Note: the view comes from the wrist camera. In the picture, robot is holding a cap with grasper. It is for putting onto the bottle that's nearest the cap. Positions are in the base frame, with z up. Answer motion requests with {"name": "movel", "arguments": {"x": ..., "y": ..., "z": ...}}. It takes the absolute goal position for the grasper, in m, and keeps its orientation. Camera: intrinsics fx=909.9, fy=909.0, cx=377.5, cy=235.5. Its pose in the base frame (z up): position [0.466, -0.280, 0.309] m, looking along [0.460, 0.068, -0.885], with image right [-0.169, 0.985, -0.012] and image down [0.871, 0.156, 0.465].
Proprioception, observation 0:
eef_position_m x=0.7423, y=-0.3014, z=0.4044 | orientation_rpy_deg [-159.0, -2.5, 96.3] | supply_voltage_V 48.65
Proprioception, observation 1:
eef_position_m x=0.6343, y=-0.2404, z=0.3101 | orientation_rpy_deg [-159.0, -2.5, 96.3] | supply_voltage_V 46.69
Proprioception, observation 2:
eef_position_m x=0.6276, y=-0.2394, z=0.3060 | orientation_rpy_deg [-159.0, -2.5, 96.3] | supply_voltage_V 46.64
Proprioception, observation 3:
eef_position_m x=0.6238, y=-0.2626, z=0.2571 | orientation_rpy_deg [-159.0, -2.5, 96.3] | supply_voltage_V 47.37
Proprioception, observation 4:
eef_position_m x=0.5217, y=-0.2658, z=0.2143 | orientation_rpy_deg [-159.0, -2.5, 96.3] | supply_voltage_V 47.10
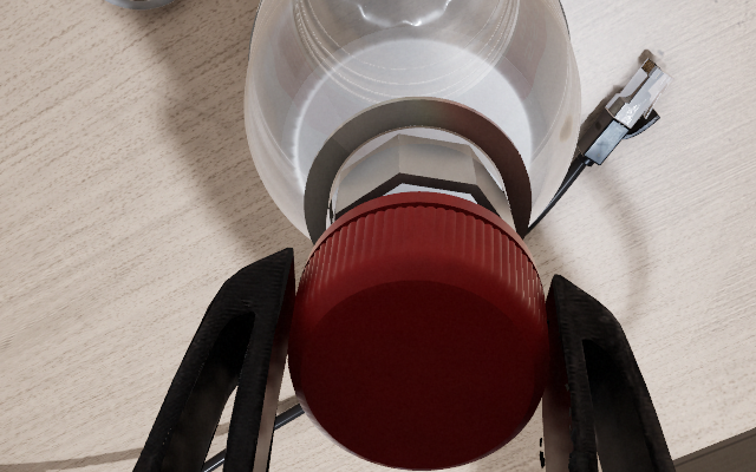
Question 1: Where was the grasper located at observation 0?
x=0.7423, y=-0.3014, z=0.4044

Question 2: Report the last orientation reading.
[-159.0, -2.5, 96.3]

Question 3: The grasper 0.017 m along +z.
{"name": "movel", "arguments": {"x": 0.5217, "y": -0.2658, "z": 0.2313}}

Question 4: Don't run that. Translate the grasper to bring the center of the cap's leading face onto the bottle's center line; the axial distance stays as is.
{"name": "movel", "arguments": {"x": 0.5184, "y": -0.2663, "z": 0.2143}}
